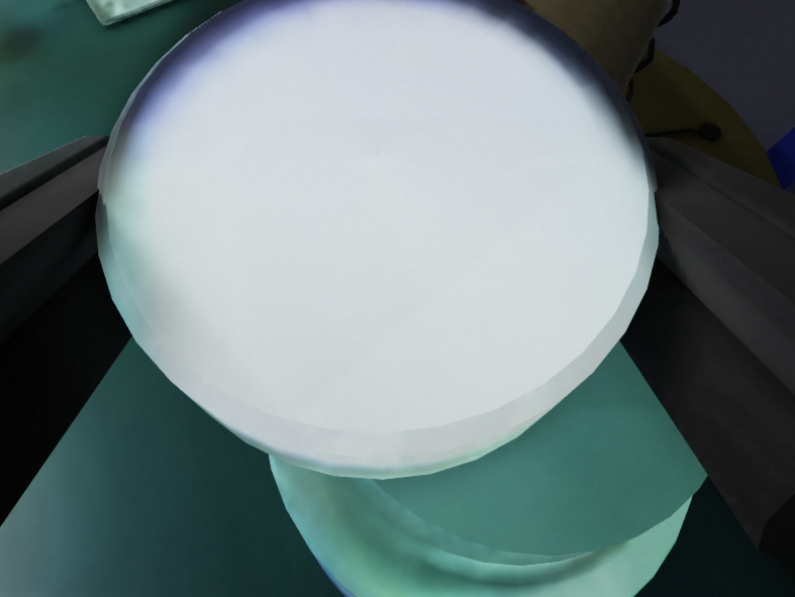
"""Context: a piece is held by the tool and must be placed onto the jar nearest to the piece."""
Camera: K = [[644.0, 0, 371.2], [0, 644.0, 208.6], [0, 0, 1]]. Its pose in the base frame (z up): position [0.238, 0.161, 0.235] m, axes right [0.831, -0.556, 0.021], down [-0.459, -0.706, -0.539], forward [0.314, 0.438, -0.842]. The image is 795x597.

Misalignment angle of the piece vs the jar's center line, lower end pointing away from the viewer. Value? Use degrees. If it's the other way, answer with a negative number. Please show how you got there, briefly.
If it were straight, the piece would be seen about 31° from end-on
It's seen about 27° from end-on
Its rear end leans 31 - 27 = 4° toward the viewer, so its lower end points away from the viewer
Answer: +4
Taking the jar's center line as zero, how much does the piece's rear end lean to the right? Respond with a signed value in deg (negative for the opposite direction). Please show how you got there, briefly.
Lower end at (376, 231)
10 mm back along its center line: (376, 196)
If it were straight, that would be at (378, 192)
The difference has a component of 0.6 px to the left
At about 7.54 px/mm, that's 0.6 / 7.54 = 0.1 mm
Its rear end leans asin(0.1 / 10) = 1° that way, so its lower end points to the right
Answer: -1
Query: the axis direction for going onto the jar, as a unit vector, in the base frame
[0.00, 0.00, -1.00]
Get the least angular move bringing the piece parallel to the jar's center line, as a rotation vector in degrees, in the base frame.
[-2, 3, 0]
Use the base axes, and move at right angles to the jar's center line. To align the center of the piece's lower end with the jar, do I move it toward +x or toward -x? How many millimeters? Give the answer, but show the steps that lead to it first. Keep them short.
Move to the right ≈ 22.4 mm, along [0.64, -0.77, 0.00]
Move away from the viewer ≈ -4.6 mm, along [0.77, 0.64, 0.00]
x: 22.4 × 0.64 + -4.6 × 0.77 = 10.8 mm
Answer: +x, 10.8 mm
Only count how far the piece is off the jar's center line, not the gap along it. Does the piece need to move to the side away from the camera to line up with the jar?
No
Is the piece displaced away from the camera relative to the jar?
Yes
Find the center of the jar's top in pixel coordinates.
(517, 315)
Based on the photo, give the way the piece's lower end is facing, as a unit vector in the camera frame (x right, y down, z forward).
[0.01, 0.48, 0.88]
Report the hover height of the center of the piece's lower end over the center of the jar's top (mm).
5.0 mm
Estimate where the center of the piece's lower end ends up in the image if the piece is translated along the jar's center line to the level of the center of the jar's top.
(375, 247)
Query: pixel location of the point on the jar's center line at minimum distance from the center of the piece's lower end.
(524, 300)
